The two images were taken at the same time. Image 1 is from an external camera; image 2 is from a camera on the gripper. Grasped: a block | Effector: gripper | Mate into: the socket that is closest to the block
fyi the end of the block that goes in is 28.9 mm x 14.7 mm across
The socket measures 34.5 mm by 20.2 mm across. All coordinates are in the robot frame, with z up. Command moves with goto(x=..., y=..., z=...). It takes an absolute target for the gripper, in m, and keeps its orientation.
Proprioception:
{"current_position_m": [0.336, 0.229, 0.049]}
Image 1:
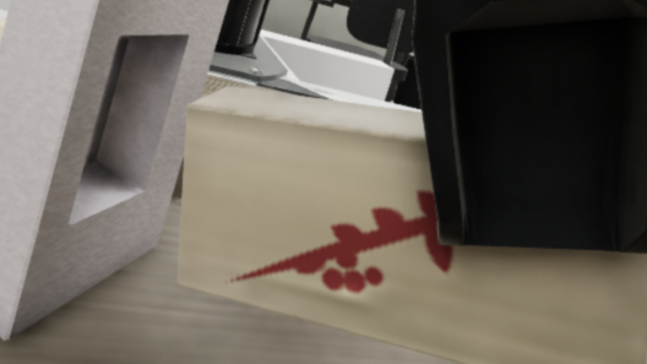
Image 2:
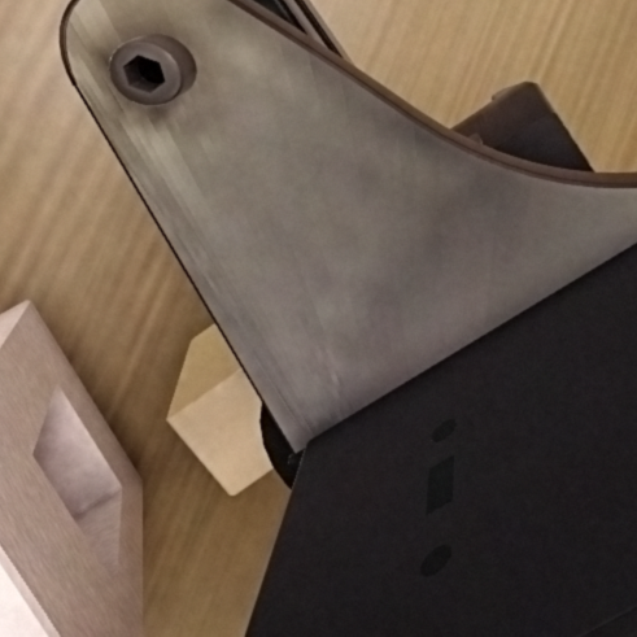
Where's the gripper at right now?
[0.336, 0.229, 0.049]
